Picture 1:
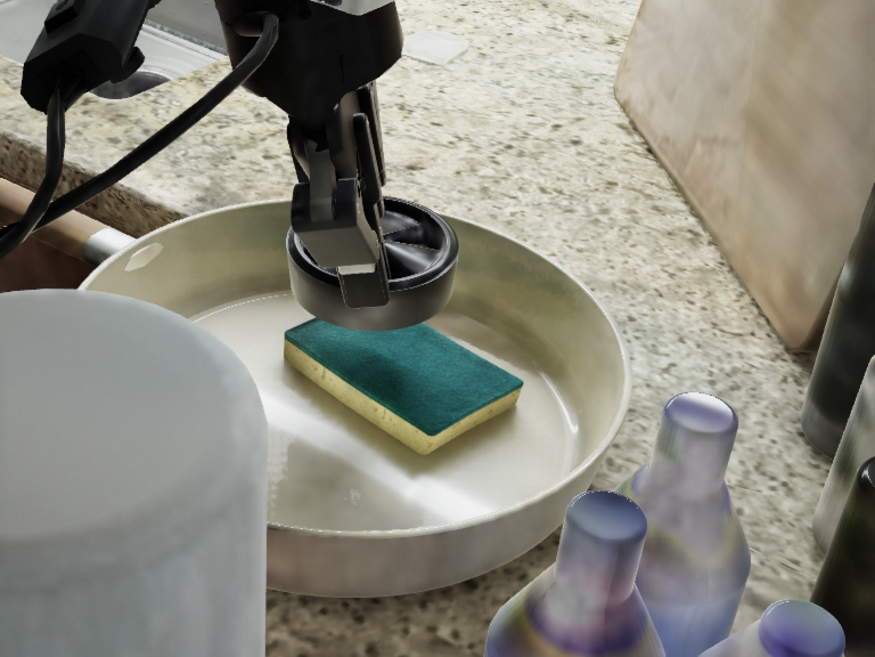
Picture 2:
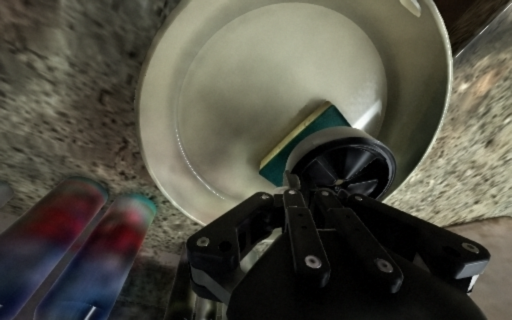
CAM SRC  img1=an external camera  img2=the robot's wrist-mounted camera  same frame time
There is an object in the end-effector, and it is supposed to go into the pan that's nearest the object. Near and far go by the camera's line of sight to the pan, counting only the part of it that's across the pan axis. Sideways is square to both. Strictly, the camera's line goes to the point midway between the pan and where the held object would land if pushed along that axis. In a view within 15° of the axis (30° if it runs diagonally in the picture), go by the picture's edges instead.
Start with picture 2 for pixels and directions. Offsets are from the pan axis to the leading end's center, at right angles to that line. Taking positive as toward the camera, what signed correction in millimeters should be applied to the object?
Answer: +26.3 mm

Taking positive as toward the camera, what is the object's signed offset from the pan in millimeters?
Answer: -26.3 mm

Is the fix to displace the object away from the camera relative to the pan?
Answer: No

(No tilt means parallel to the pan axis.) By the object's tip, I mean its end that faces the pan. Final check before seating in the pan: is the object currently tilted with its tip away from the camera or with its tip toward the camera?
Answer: It is tilted with its tip 2.3° away from the camera.

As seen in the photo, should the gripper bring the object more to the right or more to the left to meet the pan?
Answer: It should bring it more to the left.
